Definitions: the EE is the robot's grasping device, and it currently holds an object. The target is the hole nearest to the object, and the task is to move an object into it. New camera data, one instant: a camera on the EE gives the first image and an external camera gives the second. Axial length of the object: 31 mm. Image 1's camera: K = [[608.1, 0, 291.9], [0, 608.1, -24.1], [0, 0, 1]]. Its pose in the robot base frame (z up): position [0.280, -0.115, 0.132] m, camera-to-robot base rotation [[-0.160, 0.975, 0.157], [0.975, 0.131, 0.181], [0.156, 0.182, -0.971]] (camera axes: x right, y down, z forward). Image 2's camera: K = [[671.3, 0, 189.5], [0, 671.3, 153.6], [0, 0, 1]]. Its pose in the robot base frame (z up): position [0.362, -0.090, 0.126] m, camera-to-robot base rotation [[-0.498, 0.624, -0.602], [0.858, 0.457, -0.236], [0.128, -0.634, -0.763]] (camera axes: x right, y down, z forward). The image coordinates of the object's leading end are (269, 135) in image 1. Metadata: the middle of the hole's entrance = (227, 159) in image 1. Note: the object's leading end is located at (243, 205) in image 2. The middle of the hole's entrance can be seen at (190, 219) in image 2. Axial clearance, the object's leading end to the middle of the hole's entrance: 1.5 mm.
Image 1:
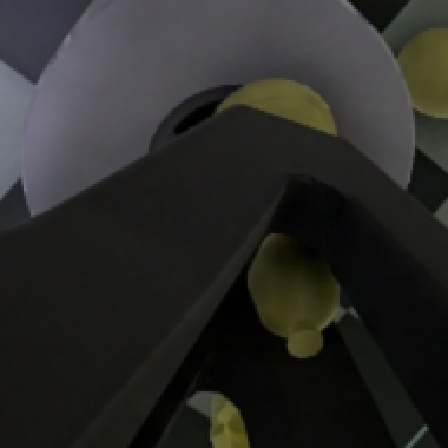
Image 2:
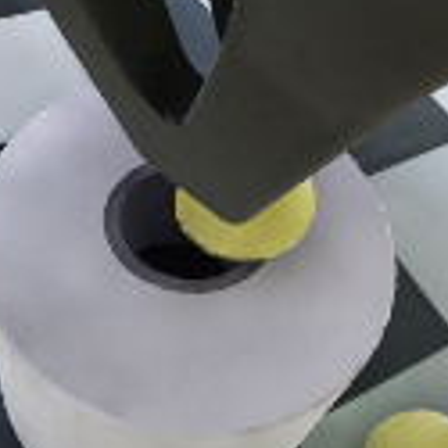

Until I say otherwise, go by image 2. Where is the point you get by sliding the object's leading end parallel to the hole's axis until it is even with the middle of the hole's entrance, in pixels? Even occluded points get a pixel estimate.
(241, 212)

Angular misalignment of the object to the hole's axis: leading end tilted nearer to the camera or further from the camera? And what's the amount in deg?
5° further

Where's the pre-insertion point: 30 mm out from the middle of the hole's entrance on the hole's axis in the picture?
(234, 30)

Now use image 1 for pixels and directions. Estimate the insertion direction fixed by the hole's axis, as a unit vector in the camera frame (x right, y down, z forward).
[-0.16, -0.18, 0.97]

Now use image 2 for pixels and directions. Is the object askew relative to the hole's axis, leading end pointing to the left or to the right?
right

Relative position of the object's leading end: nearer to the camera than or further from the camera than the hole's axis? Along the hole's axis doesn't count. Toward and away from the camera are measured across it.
further

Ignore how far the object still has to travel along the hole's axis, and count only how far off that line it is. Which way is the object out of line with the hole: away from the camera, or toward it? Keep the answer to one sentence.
It is out of line away from the camera.

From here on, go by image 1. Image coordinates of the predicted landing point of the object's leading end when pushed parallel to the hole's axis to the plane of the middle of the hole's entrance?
(268, 130)

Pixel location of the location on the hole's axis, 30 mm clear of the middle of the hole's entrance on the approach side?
(246, 330)
